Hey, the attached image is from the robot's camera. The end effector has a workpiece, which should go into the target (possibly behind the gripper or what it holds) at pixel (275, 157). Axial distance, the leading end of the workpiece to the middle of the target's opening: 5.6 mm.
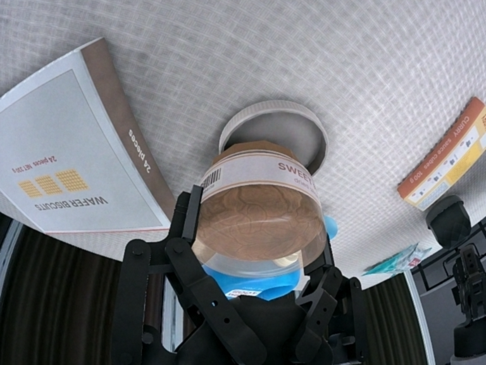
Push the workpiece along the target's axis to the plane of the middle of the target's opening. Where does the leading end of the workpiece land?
(255, 176)

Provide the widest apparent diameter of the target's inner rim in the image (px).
104

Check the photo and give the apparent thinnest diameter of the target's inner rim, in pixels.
79

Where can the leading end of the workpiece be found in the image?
(256, 181)

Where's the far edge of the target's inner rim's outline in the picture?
(280, 191)

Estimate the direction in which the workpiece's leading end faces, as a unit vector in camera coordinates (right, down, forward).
[0.01, -0.69, 0.72]

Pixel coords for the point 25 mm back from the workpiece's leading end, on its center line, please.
(257, 207)

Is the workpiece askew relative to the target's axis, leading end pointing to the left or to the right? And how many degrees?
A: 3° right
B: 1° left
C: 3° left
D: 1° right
A

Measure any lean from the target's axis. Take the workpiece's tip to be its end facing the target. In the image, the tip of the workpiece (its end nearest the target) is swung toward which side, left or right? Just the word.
right

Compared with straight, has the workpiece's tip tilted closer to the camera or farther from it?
Farther from the camera.

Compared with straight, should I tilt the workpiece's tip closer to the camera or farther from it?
Closer to the camera.

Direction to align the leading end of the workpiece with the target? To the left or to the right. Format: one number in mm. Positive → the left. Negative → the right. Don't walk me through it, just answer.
-17.8

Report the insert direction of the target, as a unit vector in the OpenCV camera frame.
[-0.06, -0.73, 0.68]

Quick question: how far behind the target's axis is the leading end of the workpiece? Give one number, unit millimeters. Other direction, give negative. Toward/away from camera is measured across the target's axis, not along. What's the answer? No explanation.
15.8
